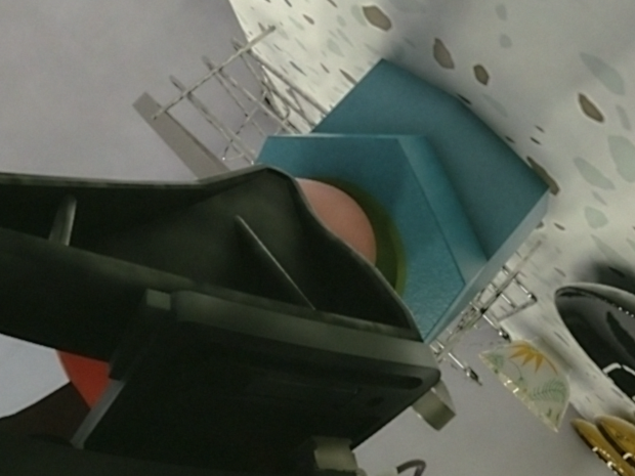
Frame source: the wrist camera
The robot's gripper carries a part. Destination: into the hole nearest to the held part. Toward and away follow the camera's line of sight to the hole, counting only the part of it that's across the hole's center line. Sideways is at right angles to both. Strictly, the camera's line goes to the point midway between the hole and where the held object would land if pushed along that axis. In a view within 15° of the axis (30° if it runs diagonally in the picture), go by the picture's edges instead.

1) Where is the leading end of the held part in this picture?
(319, 244)

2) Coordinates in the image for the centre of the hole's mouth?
(325, 263)

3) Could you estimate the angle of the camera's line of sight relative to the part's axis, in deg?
32°

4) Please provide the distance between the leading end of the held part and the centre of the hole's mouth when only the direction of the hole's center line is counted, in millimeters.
3.4 mm

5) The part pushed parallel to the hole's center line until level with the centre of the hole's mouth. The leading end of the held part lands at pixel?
(323, 243)

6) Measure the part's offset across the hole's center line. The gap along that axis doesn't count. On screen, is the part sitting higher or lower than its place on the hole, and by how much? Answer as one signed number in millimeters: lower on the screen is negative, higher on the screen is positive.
+8.2 mm

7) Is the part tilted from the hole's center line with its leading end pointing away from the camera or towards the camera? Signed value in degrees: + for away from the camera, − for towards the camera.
1

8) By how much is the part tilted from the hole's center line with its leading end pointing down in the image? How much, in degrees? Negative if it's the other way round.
-4

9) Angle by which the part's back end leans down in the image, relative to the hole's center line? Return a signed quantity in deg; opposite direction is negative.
4
